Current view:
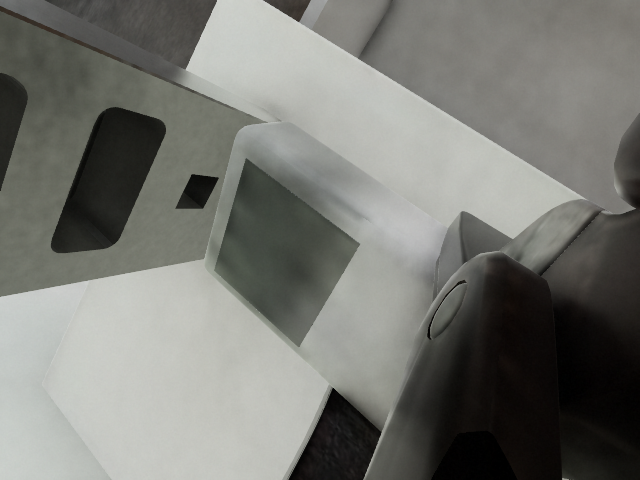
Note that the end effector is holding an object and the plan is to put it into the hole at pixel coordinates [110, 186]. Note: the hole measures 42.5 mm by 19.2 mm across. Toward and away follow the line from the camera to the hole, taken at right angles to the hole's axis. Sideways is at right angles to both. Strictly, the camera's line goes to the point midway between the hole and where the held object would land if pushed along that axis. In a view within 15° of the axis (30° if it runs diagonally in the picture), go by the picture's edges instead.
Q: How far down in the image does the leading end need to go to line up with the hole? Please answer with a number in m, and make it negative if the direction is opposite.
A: +0.0193
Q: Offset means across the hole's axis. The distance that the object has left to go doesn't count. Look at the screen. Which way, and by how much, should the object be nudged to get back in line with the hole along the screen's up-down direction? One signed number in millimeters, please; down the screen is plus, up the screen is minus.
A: +19.3 mm
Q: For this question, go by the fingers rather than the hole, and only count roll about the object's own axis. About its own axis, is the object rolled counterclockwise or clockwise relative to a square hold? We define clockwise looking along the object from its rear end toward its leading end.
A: counterclockwise
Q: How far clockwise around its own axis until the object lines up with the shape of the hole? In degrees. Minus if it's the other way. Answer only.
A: +18.7
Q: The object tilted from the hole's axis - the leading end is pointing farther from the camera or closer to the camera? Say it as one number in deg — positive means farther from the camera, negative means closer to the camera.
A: +0.1
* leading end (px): (239, 195)
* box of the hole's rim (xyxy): [45, 102, 170, 255]
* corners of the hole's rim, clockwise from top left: (102, 102), (170, 122), (115, 247), (45, 255)
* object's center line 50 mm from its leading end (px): (408, 331)
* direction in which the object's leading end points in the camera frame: [-0.76, -0.59, 0.27]
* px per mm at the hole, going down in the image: 3.9
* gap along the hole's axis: 0.0305 m
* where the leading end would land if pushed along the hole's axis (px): (160, 132)
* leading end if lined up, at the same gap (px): (185, 257)
